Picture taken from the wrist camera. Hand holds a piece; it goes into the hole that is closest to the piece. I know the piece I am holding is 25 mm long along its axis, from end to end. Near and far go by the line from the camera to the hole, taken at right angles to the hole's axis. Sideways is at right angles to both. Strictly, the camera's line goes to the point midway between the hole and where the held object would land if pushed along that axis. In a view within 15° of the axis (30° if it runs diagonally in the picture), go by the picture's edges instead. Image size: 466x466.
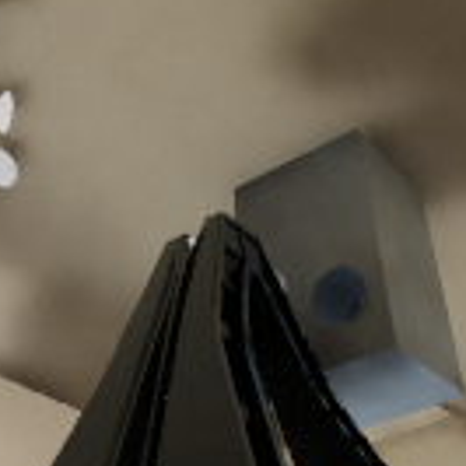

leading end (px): [265, 290]
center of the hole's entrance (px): [337, 295]
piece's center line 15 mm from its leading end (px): [223, 261]
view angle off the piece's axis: 40.9 degrees
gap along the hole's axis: 13 mm
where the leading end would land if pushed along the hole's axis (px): [300, 313]
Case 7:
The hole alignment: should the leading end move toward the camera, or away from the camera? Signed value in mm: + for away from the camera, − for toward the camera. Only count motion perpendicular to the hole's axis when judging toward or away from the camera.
-6
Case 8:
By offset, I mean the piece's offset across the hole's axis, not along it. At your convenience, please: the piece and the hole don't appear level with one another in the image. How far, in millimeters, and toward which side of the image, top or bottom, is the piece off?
Toward the bottom, 8 mm
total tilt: 2.1 degrees
